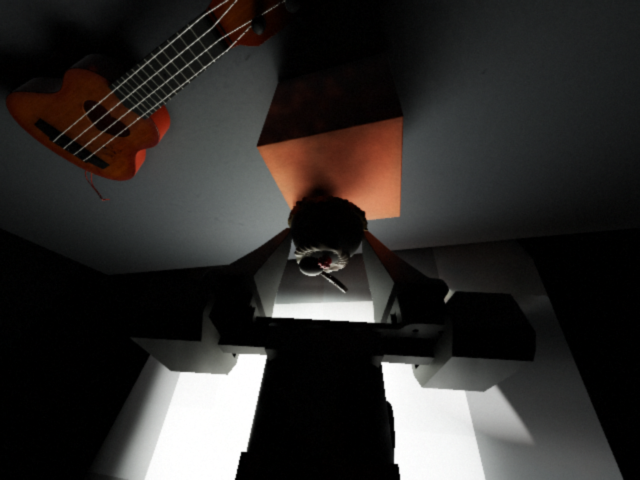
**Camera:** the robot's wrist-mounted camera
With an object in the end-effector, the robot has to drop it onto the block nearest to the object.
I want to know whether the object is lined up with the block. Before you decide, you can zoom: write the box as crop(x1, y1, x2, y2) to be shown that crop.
crop(210, 100, 490, 380)
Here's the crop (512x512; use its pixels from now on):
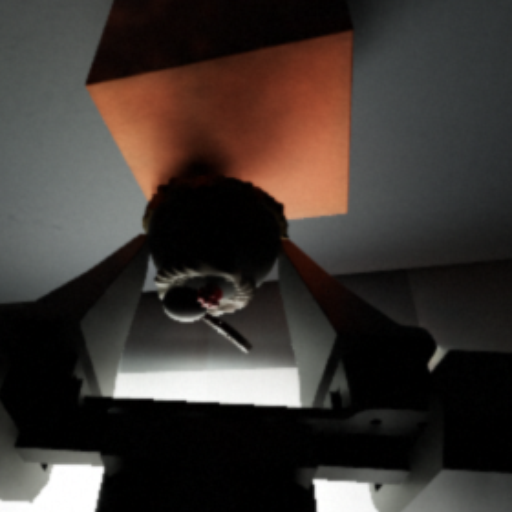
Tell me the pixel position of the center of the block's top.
(234, 158)
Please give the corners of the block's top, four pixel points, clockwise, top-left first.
(82, 84), (355, 26), (348, 214), (164, 234)
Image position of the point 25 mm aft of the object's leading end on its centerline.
(212, 270)
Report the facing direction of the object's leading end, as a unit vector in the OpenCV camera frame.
[0.08, -0.83, 0.56]
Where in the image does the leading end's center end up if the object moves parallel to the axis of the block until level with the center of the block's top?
(218, 180)
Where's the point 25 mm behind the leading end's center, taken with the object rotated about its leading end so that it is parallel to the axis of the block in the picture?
(213, 271)
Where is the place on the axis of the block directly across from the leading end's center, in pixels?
(233, 203)
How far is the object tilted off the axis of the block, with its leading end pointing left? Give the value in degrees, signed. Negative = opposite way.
-0.9
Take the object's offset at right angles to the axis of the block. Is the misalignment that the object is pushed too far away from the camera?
Yes
